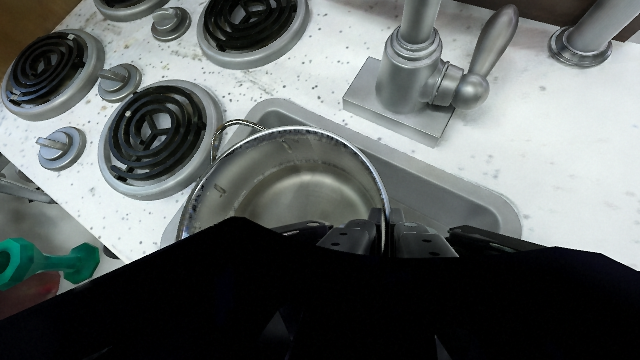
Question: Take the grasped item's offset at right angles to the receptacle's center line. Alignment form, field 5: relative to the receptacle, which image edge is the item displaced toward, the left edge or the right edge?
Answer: Left edge

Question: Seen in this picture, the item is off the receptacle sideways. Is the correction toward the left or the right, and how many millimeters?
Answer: Toward the right, 13 mm

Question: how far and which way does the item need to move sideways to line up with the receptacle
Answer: 13 mm right

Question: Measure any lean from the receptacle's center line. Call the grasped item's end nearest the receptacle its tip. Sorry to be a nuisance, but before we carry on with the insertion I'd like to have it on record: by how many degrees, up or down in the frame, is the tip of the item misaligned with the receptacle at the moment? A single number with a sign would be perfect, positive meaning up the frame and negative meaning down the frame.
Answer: -5°

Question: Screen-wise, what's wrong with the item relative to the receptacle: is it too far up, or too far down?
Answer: It's too far down on the screen.

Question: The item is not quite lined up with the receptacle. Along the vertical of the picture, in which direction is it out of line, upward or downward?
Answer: Downward

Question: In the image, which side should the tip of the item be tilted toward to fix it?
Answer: Left
